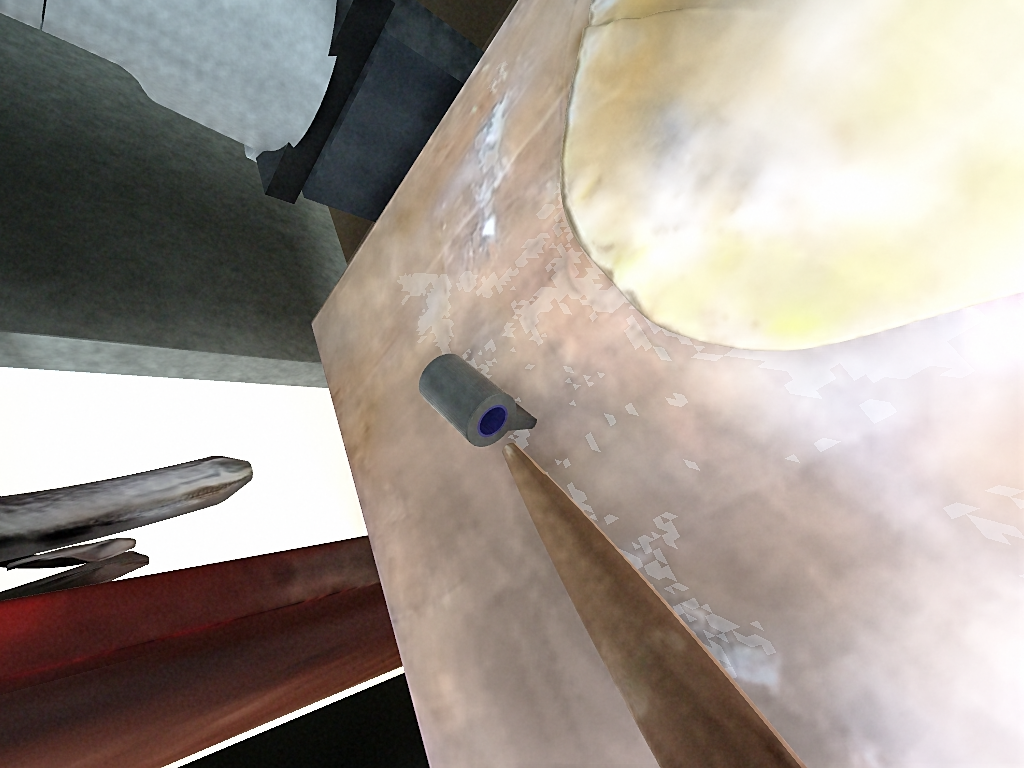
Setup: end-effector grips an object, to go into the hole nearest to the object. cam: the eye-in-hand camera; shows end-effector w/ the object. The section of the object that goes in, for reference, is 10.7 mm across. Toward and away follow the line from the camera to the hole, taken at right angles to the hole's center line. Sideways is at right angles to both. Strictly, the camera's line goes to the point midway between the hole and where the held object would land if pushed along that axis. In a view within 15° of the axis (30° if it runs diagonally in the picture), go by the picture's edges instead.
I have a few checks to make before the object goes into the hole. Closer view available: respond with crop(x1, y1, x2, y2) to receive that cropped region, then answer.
crop(450, 370, 580, 500)
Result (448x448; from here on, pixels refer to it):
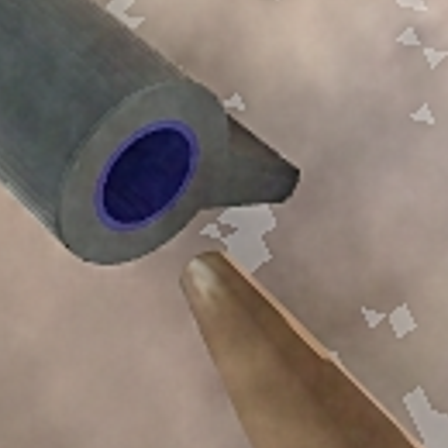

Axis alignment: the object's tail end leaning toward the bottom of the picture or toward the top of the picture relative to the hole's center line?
Down

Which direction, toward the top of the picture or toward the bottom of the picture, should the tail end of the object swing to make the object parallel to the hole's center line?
Up

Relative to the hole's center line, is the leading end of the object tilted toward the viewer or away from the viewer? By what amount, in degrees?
Away, 5°

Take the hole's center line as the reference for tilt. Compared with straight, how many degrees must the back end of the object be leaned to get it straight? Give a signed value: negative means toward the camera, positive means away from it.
+5°
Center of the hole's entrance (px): [147, 176]
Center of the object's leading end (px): [201, 265]
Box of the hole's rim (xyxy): [102, 128, 190, 223]
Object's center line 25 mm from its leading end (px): [313, 428]
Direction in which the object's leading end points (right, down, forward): [-0.45, -0.55, 0.70]
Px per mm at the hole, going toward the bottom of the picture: 8.9
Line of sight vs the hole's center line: 52°
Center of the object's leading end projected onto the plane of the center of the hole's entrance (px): [136, 207]
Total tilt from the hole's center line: 12°
